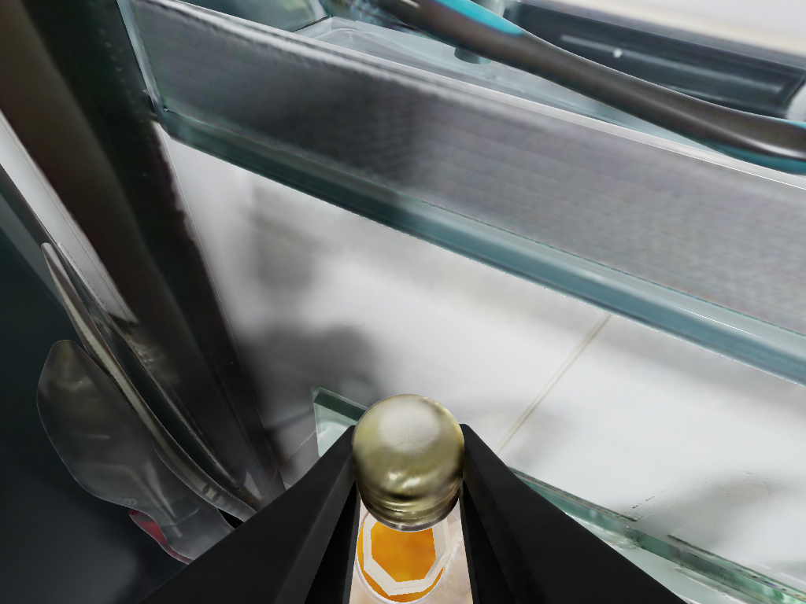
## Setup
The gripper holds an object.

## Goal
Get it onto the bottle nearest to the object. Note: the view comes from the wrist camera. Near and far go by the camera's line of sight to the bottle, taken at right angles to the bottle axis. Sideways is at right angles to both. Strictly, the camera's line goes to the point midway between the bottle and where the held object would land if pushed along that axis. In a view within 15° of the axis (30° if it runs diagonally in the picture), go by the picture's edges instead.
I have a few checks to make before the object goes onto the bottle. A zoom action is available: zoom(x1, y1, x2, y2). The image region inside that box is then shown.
zoom(260, 274, 590, 604)
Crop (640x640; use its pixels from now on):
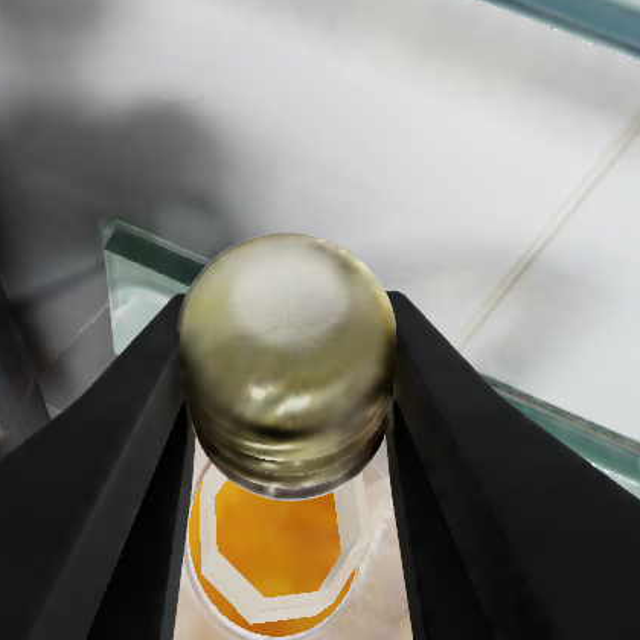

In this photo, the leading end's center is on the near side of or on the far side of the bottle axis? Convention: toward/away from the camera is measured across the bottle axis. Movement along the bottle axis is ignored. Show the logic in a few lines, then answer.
Leading end at (290, 387), bottle at (287, 504)
Gap along the axis ≈ 4.0 mm
Pushed straight on, it lands at (286, 397)
Its miss has a component of 92.2 px to the far side
Scale that way ≈ 7.57 px/mm
Offset = 92.2 / 7.57 = 12.2 mm
Final answer: far side

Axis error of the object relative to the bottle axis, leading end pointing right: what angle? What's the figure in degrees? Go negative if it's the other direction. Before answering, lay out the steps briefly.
Leading end at (290, 387)
10 mm back along its center line: (289, 356)
If it were straight, that would be at (300, 362)
The difference has a component of 12.1 px left
At about 7.71 px/mm, that's 12.1 / 7.71 = 1.6 mm
Its upper end leans asin(1.6 / 10) = 9° that way, so its leading end points right
Final answer: 9

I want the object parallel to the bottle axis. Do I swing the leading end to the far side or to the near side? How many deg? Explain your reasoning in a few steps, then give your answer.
Leading end at (290, 387)
10 mm back along its center line: (289, 356)
If it were straight, that would be at (300, 362)
The difference has a component of 1.0 px to the far side
At about 7.45 px/mm, that's 1.0 / 7.45 = 0.1 mm
Its upper end leans asin(0.1 / 10) = 1° that way, so its leading end points to the near side
Final answer: far side, 1 deg

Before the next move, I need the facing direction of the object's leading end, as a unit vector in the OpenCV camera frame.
[0.01, 0.73, 0.69]
